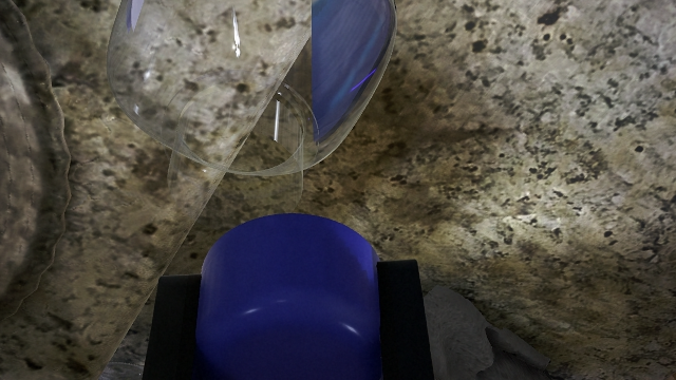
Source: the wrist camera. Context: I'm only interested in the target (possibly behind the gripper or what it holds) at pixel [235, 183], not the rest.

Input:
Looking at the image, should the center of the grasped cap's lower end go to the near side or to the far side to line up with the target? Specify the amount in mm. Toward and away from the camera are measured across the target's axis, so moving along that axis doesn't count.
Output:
3 mm to the near side
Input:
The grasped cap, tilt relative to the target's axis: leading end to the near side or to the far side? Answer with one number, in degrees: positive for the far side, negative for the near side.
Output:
0.8
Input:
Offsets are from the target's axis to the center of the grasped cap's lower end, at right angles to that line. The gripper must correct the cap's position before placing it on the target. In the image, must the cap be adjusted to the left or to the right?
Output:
To the left
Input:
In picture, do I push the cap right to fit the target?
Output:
No
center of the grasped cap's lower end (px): (292, 280)
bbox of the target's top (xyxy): [166, 128, 303, 233]
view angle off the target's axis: 40.0°
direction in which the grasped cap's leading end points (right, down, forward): [-0.03, -0.63, 0.77]
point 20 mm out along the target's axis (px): (227, 259)
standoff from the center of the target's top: 21 mm
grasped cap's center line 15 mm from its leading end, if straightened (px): (291, 349)
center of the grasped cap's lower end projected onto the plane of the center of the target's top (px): (294, 201)
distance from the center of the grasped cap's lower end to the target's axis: 12 mm
